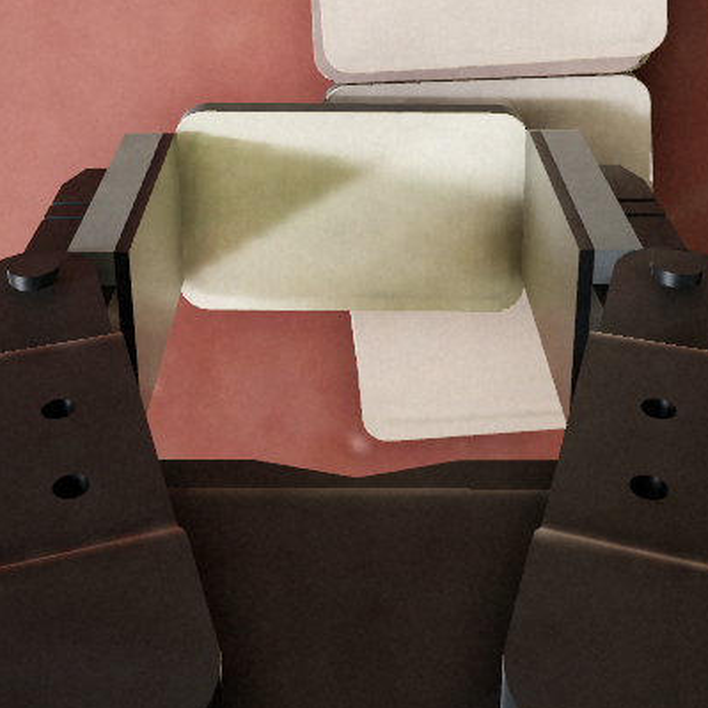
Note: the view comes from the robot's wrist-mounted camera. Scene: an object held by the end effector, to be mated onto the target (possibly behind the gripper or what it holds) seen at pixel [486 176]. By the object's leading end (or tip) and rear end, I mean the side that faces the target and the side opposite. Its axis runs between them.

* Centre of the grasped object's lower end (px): [351, 201]
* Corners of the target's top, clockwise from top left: [318, 85], [653, 72], [651, 265], [326, 275]
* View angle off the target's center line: 17 deg
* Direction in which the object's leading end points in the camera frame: [0.03, -0.23, 0.97]
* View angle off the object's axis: 20 deg
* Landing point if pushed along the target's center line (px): [350, 184]

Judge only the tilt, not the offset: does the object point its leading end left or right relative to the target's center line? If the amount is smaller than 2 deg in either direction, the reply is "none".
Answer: none

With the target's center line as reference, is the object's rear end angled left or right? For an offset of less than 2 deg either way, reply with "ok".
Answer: ok

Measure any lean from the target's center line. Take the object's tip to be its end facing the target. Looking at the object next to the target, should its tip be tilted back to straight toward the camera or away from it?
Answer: Its tip should be tilted back away from the camera.

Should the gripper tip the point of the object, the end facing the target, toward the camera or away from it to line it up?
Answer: Away from it

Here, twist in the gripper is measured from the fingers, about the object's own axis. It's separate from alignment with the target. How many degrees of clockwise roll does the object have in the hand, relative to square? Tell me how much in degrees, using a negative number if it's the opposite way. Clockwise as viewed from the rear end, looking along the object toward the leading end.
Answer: 1

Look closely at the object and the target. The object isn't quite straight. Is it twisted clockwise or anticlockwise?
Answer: clockwise

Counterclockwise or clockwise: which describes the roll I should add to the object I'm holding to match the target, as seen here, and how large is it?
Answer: Counterclockwise, 3°.
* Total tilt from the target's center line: 4 deg
